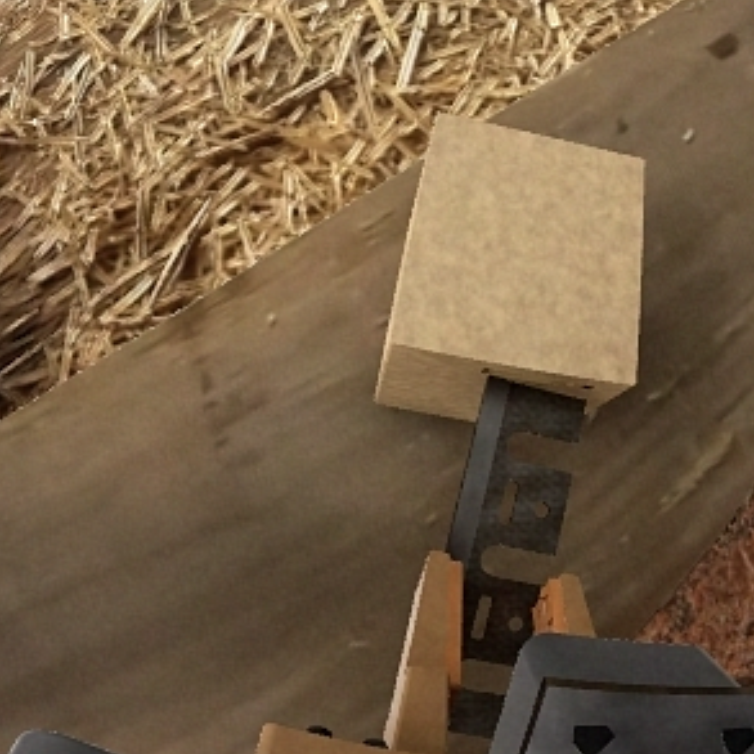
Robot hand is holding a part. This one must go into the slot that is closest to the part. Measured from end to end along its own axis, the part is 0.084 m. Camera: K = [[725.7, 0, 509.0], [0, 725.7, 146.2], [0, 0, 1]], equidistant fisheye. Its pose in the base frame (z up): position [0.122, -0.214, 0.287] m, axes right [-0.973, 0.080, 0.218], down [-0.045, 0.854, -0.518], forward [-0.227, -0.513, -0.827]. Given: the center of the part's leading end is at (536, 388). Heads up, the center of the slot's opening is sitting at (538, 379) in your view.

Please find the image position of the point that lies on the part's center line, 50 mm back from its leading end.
(491, 593)

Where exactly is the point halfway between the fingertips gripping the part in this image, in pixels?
(497, 587)

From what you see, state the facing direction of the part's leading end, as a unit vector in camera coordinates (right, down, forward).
[0.21, -0.82, 0.53]

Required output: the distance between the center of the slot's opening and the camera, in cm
17.2 cm

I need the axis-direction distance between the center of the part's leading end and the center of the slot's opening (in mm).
1 mm

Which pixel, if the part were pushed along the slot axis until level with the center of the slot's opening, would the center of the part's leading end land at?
(537, 383)

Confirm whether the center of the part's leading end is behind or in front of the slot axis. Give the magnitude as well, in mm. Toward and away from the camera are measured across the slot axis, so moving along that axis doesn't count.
Can't tell exactly from this view: probably between 0 mm and 10 mm behind. I'd look again from closer, or from another side.

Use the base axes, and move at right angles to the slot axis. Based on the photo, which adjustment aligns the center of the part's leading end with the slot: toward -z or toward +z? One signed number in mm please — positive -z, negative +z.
-3

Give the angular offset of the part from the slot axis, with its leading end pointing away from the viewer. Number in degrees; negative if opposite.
-1

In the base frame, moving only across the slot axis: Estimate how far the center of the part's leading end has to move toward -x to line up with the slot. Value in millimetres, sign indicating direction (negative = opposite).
-1

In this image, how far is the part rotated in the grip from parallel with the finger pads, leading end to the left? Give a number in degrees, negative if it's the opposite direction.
-2

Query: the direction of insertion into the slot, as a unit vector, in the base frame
[-0.20, -0.98, 0.00]

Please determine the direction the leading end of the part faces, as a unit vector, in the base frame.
[-0.29, -0.96, 0.03]

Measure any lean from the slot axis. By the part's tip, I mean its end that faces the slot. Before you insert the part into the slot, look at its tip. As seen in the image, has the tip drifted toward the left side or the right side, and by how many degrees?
The right side, 5 degrees

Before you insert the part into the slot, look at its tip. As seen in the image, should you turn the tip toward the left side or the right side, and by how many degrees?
The left side, 5 degrees

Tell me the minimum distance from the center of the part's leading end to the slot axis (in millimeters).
3 mm
